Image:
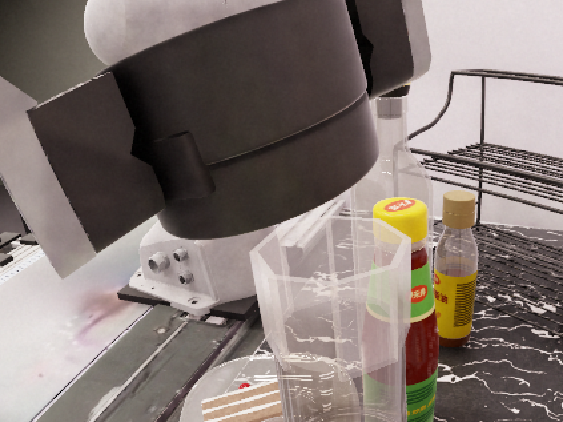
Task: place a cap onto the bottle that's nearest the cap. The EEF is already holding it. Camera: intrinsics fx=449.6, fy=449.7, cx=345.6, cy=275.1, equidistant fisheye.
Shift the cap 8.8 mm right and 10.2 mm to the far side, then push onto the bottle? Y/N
No. Swing the cap's tail end 11° right and 5° to the far side, pivoting on its leading end. Then make that move, and push it straight on.
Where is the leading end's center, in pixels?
(267, 176)
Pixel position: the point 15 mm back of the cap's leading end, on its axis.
(233, 79)
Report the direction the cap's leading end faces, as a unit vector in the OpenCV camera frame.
[0.24, 0.79, 0.57]
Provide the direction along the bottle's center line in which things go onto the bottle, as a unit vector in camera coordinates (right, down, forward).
[0.06, 0.87, 0.49]
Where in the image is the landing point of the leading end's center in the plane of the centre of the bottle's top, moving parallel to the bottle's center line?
(281, 277)
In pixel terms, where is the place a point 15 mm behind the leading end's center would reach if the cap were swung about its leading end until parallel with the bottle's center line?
(255, 73)
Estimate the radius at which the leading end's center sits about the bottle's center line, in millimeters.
13.5
